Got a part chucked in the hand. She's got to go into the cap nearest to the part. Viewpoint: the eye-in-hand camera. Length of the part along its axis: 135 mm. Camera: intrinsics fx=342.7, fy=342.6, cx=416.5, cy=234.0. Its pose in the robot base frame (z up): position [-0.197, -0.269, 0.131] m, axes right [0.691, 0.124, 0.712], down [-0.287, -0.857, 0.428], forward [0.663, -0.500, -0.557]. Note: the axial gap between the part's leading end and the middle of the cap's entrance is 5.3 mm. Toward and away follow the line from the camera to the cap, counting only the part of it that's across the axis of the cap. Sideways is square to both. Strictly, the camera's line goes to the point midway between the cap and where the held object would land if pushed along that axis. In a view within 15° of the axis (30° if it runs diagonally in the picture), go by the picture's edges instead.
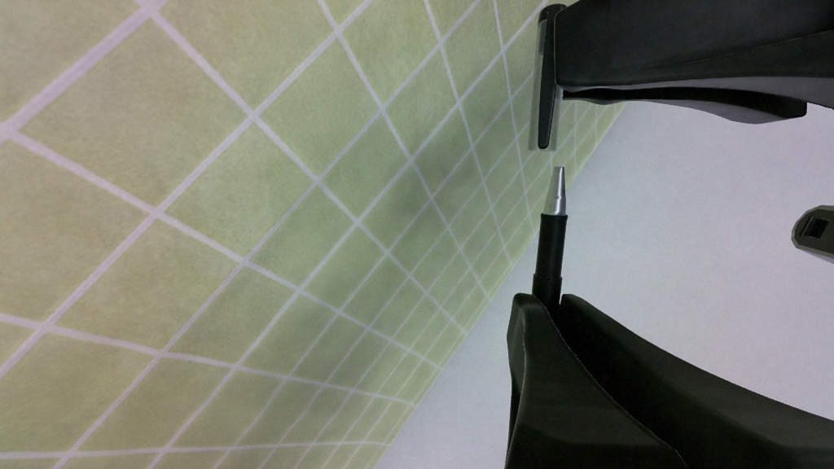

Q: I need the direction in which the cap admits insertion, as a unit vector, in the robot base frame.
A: [0.17, 0.94, -0.30]

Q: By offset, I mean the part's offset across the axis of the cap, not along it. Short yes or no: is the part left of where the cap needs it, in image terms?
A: No

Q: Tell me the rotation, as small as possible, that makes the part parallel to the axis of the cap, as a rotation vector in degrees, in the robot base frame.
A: [0, 0, 1]

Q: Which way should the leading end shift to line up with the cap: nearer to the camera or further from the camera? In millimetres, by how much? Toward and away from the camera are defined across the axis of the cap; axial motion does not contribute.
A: Hard to tell from this view: somewhere between 1.0 mm further and 24.0 mm further. I'd look again from closer, or from another side.

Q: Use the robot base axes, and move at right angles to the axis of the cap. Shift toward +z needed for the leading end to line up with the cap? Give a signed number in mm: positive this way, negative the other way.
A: -7.1

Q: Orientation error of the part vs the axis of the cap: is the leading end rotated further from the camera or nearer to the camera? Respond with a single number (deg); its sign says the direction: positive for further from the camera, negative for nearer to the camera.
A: 0.6

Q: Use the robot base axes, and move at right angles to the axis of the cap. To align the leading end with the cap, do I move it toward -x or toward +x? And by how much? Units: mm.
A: +x, 2.5 mm

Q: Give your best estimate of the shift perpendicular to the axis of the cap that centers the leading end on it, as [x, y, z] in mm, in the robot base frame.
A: [2.5, -2.7, -7.1]

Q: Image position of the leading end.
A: [559, 166]

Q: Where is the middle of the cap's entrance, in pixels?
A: [541, 150]

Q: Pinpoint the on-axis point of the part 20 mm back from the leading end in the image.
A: [552, 227]

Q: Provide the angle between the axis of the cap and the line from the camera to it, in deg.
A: 86.8°

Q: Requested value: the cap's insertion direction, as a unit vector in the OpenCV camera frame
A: [0.02, -0.98, -0.19]

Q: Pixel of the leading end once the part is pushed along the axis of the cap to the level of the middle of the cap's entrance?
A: [560, 149]
